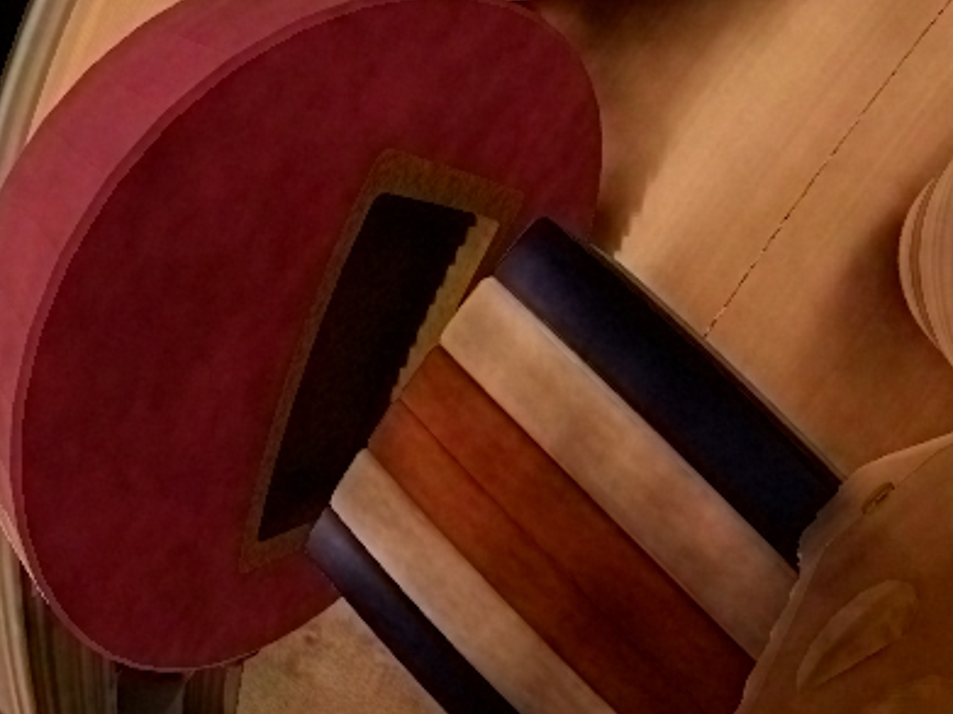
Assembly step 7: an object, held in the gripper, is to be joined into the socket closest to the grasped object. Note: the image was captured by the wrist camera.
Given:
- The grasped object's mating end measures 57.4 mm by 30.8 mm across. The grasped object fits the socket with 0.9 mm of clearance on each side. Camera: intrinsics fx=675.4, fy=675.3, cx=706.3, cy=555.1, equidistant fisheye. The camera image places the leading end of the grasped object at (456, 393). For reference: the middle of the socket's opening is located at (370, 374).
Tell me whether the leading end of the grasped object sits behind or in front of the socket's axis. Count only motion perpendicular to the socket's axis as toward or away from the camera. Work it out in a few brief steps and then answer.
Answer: Leading end at (456, 393), socket at (370, 374)
Gap along the axis ≈ 17.8 mm
Pushed straight in, it lands at (376, 335)
Its miss has a component of 18.9 px toward the viewer
Scale that way ≈ 3.35 px/mm
Offset = 18.9 / 3.35 = 5.6 mm
Answer: In front
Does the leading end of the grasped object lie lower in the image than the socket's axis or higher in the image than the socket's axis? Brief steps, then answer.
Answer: Leading end at (456, 393), socket at (370, 374)
Gap along the axis ≈ 17.8 mm
Pushed straight in, it lands at (376, 335)
Its miss has a component of 35.2 px toward the top of the picture
Scale that way ≈ 6.36 px/mm
Offset = 35.2 / 6.36 = 5.5 mm
Answer: Higher
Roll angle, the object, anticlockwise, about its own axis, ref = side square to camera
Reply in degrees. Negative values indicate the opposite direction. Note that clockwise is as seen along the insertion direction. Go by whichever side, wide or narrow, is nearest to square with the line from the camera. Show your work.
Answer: Across its leading end, its midline runs from (360, 529) to (583, 237)
Square to the camera, that would run from (322, 532) to (600, 264)
So it's rolled about 22° anticlockwise
Answer: 22
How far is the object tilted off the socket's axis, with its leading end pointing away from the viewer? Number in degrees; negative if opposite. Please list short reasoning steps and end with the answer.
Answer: If it were straight, the object would be seen about 64° from end-on
It's seen about 66° from end-on
Its rear end leans 66 - 64 = 2° away from the viewer, so its leading end points toward the viewer
Answer: -2
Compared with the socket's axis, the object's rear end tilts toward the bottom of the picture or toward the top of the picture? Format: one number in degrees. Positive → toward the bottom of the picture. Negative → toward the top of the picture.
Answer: 10
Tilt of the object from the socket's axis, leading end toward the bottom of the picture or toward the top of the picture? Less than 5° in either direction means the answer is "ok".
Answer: Up
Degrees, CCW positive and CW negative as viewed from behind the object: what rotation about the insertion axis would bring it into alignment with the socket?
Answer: 6°
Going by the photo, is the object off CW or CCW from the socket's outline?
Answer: It's off 6° CW.
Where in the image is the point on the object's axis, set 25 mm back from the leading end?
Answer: (571, 513)
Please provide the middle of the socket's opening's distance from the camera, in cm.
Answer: 11.5 cm
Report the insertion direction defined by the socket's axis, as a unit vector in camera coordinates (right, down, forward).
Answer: [-0.81, -0.58, 0.02]
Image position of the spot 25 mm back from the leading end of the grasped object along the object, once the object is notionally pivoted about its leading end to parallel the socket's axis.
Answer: (590, 489)
